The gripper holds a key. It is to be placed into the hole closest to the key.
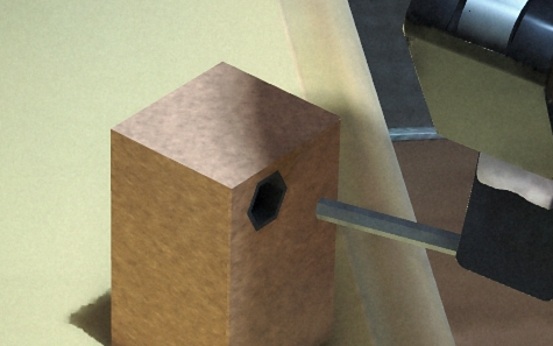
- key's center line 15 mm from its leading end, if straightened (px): [378, 236]
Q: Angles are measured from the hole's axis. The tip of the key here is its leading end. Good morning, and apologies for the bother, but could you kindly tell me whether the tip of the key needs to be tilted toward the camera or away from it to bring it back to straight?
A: Away
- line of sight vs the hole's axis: 58°
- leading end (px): [319, 207]
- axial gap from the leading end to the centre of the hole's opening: 13.3 mm
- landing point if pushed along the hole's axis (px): [268, 182]
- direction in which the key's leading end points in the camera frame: [-0.90, -0.25, 0.35]
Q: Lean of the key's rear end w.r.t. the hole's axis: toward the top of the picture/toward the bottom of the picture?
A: up
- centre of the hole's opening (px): [267, 200]
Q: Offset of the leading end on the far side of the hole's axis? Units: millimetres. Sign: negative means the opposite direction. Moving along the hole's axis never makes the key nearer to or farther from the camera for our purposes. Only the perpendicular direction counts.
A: -2.6
